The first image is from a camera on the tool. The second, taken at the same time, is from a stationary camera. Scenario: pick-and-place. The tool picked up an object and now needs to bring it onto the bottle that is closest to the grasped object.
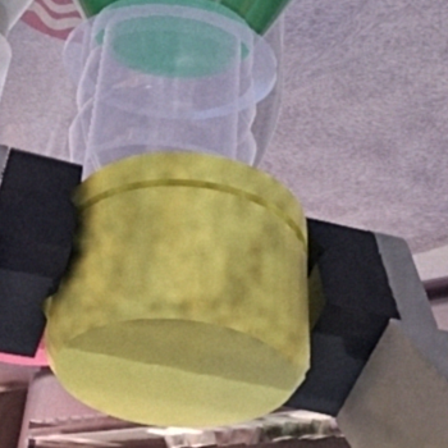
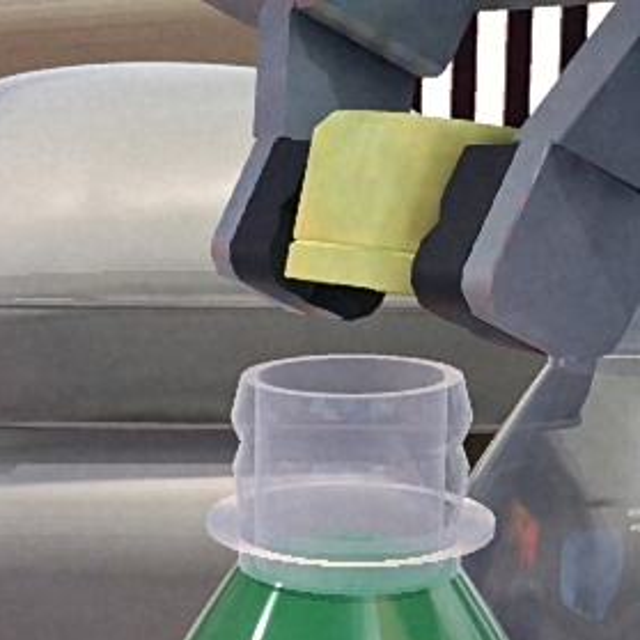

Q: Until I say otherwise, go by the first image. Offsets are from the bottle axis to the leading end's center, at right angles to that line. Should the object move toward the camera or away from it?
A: away

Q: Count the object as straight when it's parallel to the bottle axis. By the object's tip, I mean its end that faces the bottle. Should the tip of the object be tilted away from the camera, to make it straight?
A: No

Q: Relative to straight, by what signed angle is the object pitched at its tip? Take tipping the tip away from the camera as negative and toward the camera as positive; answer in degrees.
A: -14°

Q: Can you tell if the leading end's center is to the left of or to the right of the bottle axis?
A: right

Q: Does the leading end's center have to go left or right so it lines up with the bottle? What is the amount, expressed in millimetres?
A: left, 4.3 mm
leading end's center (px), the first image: (186, 226)
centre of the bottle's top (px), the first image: (159, 176)
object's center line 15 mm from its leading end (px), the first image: (177, 340)
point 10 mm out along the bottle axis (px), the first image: (152, 247)
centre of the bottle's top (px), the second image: (351, 375)
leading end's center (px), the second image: (420, 296)
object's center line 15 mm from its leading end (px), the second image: (445, 166)
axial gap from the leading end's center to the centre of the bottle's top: 9.0 mm
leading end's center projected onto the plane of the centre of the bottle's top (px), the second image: (418, 372)
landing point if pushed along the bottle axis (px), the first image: (191, 160)

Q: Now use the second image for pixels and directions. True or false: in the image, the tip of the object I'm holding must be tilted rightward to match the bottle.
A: True

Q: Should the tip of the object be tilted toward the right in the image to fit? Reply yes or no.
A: yes

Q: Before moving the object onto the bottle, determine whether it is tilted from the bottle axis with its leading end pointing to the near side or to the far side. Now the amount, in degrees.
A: near side, 10 degrees

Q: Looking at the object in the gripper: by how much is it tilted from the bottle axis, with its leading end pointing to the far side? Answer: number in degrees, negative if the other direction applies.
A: -10
